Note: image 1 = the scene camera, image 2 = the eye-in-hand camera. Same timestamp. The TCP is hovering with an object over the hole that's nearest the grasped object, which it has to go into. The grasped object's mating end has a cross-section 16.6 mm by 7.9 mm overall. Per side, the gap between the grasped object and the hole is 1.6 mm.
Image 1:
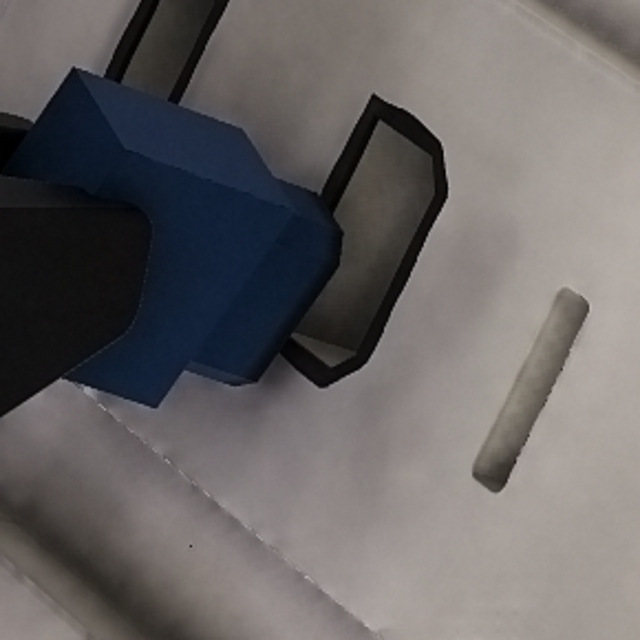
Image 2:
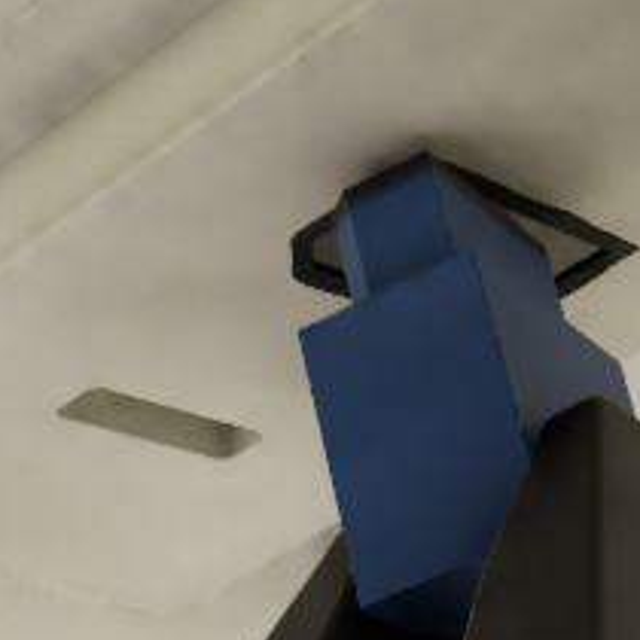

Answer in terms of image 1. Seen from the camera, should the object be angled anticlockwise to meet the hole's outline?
Yes
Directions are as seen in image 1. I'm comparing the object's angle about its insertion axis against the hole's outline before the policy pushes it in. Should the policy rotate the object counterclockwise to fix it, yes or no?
Yes.
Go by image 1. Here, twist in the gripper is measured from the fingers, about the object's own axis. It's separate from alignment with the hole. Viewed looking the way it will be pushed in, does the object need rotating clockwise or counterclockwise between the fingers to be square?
counterclockwise
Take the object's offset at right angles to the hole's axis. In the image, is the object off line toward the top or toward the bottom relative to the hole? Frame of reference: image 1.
Toward the bottom
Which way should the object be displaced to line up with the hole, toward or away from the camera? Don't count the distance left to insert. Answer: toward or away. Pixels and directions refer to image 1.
toward
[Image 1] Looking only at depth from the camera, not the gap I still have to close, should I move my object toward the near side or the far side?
Toward the near side.
